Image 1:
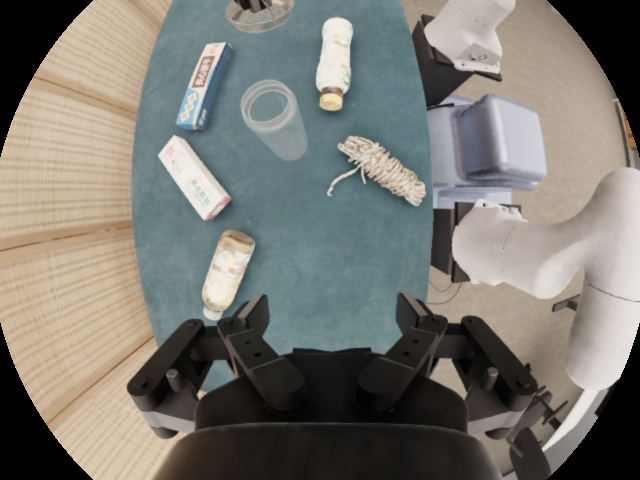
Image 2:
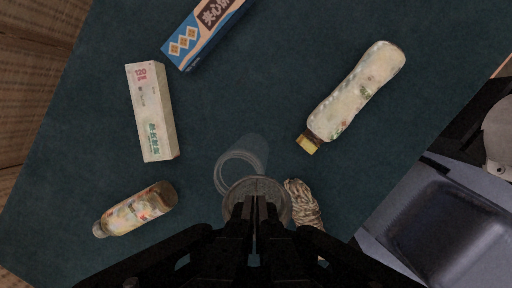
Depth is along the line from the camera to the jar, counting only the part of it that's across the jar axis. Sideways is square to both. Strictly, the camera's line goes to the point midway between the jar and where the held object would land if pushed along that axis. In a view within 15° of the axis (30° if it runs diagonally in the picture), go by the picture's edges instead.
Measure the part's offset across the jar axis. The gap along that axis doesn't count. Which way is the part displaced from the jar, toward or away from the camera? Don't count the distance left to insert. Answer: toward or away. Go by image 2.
toward
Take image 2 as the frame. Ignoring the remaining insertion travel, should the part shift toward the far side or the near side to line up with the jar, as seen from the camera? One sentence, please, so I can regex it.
It should shift toward the far side.
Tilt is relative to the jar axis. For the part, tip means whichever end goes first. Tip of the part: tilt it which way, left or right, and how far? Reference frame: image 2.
5° to the right
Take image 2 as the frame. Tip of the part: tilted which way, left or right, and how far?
5° to the left
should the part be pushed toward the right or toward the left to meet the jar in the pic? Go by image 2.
toward the left
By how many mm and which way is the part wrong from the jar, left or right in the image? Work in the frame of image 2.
26.4 mm right
